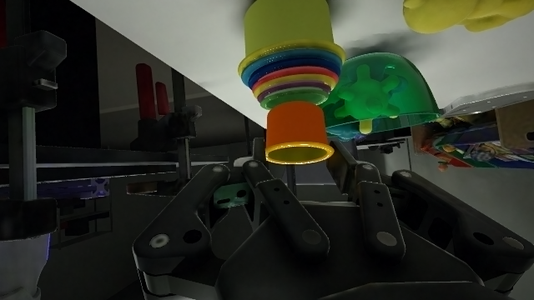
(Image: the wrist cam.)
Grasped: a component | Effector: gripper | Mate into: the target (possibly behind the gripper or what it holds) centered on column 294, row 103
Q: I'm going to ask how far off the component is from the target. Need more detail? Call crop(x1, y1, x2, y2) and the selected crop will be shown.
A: crop(230, 60, 340, 170)
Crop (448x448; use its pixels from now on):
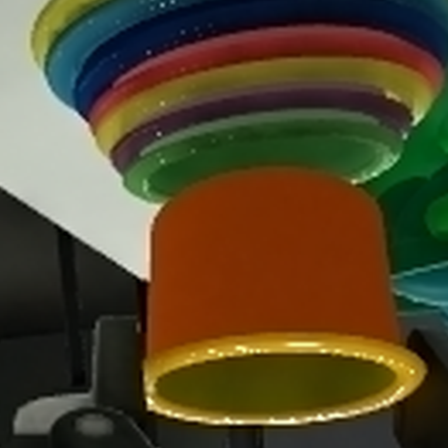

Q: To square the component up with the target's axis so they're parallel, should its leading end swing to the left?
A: Yes

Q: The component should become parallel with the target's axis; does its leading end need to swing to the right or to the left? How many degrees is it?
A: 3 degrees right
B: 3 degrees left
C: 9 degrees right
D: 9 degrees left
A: B

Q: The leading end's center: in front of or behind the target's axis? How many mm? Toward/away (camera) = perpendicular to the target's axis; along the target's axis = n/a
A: Can't tell exactly from this view: probably between 18.0 mm in front and 7.0 mm in front. I'd look again from closer, or from another side.

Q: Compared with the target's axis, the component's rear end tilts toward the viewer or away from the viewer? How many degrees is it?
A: 14 degrees toward

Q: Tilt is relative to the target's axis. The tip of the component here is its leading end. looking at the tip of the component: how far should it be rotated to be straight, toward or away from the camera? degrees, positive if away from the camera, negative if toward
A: -14°
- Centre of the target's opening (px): [261, 176]
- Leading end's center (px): [264, 215]
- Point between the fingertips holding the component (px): [265, 363]
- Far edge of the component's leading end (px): [267, 258]
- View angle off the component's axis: 64 degrees
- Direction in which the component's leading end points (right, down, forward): [-0.01, -0.95, 0.30]
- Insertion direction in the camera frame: [-0.09, -0.99, 0.07]
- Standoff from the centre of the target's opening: 10.8 mm
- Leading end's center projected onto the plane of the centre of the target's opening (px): [258, 159]
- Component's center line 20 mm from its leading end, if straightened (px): [275, 322]
